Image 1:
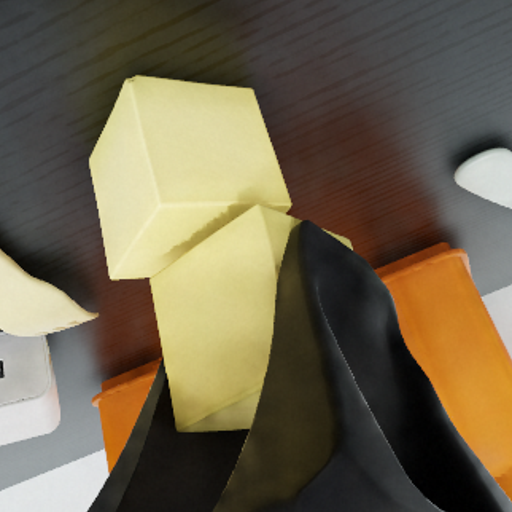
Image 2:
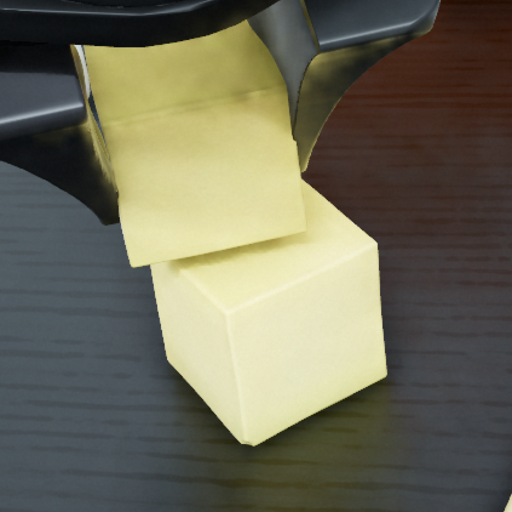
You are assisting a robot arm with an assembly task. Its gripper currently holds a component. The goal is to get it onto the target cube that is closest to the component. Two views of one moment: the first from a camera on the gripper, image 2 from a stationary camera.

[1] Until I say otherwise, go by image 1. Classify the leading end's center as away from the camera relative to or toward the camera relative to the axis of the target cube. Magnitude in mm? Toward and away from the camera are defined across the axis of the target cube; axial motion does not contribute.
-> Toward, 0.1 mm
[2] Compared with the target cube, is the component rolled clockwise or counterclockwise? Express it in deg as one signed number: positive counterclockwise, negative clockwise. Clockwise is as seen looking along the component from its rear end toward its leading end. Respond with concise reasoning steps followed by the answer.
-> Across its leading end, its midline runs from [201, 290] to [306, 221]
Matched to the target cube, that would run from [221, 292] to [286, 216]
So it's rolled about 20° clockwise
=> -20
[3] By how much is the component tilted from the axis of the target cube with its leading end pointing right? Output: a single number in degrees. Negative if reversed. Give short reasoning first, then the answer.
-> Leading end at [251, 257]
10 mm back along its center line: [261, 296]
If it were straight, that would be at [263, 296]
The difference has a component of 2.3 px left
At about 4.49 px/mm, that's 2.3 / 4.49 = 0.5 mm
Its rear end leans asin(0.5 / 10) = 3° that way, so its leading end points right
=> 3
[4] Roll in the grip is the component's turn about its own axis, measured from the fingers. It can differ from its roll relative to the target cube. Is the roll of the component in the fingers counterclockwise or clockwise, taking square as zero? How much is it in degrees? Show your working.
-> Across its leading end, its midline runs from [201, 290] to [306, 221]
Square in the fingers, that would run from [203, 290] to [304, 220]
So it's rolled about 2° clockwise
=> Clockwise, 2°
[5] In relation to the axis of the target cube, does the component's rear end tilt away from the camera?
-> No
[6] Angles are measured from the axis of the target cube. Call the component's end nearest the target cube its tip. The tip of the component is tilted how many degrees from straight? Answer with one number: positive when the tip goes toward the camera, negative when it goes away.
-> -4°
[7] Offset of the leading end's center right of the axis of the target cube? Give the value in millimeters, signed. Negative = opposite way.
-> 10.5
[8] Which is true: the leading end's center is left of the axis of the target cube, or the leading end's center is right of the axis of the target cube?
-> Right
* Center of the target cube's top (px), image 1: [201, 244]
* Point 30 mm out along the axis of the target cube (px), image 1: [233, 368]
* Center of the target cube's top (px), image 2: [257, 233]
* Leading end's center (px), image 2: [205, 196]
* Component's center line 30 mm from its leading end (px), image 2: [184, 72]
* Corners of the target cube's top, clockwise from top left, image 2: [140, 226], [285, 161], [379, 240], [225, 315]
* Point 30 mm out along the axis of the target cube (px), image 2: [237, 105]
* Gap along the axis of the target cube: 6.8 mm
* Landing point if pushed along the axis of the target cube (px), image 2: [210, 223]
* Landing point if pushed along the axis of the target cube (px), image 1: [244, 231]
